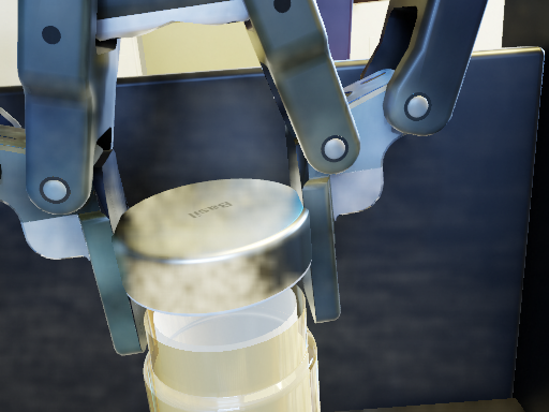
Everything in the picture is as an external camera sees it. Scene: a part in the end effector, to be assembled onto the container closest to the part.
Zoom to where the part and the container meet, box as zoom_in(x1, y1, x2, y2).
zoom_in(10, 92, 330, 412)
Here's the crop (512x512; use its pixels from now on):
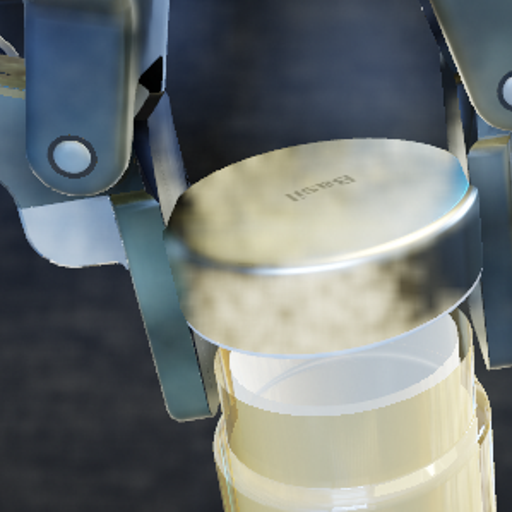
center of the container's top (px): (351, 404)
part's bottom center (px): (334, 270)
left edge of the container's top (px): (215, 425)
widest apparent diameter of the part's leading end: 306 px
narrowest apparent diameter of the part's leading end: 146 px
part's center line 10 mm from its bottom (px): (324, 209)
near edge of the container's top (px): (362, 494)
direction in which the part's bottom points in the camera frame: [0.10, 0.92, 0.38]
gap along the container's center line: 23.2 mm
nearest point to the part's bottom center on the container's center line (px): (336, 269)
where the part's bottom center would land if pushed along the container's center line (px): (350, 406)
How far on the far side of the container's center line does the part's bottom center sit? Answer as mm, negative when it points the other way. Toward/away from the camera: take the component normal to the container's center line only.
-0.4
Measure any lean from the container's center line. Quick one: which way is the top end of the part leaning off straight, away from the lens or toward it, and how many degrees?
Toward the lens, 4°
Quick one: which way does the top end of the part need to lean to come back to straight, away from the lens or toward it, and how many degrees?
Away from the lens, 4°
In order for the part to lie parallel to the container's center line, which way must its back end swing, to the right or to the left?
right
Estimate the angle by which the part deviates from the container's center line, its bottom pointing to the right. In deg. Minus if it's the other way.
2
